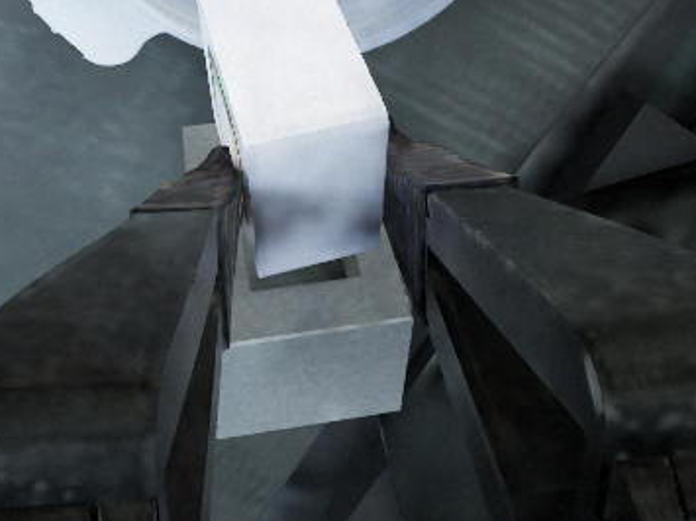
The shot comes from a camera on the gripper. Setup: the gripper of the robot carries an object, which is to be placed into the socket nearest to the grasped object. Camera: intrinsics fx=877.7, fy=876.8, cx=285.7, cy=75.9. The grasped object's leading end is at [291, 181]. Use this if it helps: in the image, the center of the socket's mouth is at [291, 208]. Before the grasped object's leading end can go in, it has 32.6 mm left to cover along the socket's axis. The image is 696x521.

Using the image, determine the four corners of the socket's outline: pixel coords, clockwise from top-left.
[228, 149], [327, 136], [362, 276], [248, 292]
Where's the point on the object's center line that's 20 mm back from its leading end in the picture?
[287, 112]
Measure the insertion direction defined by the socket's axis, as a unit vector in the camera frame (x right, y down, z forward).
[0.02, 0.72, 0.69]
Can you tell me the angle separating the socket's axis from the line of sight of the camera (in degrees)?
38
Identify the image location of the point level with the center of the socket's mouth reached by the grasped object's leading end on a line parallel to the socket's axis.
[294, 278]
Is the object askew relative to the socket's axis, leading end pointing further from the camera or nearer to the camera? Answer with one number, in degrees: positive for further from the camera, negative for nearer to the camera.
3
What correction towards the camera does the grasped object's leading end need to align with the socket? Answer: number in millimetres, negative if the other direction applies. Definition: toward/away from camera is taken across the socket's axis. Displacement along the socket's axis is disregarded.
-18.9
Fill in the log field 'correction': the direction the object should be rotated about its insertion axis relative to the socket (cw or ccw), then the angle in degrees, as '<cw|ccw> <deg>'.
cw 6
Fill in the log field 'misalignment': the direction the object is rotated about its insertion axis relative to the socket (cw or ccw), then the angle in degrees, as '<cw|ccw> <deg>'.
ccw 6
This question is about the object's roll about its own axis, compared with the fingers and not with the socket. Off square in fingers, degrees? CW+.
-11°
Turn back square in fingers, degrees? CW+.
+11°
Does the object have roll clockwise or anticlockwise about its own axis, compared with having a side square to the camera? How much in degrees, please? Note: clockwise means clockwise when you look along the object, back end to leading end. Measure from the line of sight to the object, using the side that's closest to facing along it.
13° anticlockwise
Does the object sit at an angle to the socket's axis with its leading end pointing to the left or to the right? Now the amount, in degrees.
1° right
